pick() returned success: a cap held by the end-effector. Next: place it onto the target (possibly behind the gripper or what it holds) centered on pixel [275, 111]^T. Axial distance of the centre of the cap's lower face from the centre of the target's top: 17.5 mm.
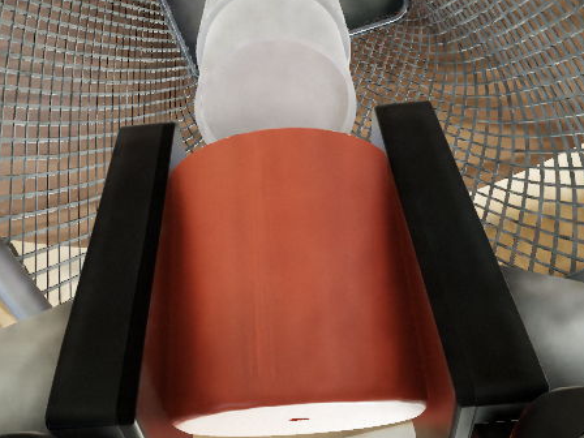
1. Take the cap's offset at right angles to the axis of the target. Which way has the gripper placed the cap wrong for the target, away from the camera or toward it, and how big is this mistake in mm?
Away from the camera, 0.6 mm.
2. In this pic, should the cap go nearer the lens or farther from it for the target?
Nearer
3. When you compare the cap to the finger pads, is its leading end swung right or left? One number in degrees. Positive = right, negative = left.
0
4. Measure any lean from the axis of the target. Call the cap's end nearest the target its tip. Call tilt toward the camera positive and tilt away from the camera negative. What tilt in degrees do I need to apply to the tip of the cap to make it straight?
-27°
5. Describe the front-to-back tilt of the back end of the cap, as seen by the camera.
Leaning away from the camera
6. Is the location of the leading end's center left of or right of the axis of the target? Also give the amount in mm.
0.4 mm right
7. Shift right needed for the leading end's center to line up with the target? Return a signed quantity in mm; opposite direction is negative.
-0.4
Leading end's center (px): (281, 186)
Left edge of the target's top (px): (193, 114)
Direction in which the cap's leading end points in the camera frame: [-0.06, -0.88, 0.48]
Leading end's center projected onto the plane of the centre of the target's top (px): (278, 114)
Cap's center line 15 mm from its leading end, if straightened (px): (285, 276)
